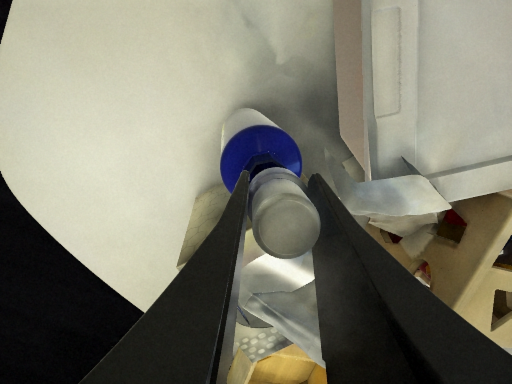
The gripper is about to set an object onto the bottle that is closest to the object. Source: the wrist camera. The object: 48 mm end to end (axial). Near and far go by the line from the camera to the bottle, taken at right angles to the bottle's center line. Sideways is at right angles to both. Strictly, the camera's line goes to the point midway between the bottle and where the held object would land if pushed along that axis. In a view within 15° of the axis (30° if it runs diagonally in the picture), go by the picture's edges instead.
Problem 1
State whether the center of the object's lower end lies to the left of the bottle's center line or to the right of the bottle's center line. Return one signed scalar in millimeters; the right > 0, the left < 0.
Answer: 0.6
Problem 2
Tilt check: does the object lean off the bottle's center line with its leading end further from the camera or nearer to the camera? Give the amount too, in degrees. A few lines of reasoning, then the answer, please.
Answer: If it were straight, the object would be seen about 24° from end-on
It's seen about 14° from end-on
Its tail end leans 24 - 14 = 10° nearer to the camera, so its leading end points further from the camera
=> Further, 10°
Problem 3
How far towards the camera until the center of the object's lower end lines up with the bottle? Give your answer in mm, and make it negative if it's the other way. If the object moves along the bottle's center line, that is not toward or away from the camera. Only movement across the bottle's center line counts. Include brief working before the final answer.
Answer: Leading end at (275, 196), bottle at (267, 181)
Gap along the axis ≈ 10.5 mm
Pushed straight on, it lands at (272, 189)
Its miss has a component of 9.4 px further from the camera
Scale that way ≈ 1.77 px/mm
Offset = 9.4 / 1.77 = 5.3 mm
=> 5.3
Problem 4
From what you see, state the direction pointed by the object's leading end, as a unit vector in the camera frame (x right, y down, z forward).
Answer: [-0.01, -0.20, 0.98]
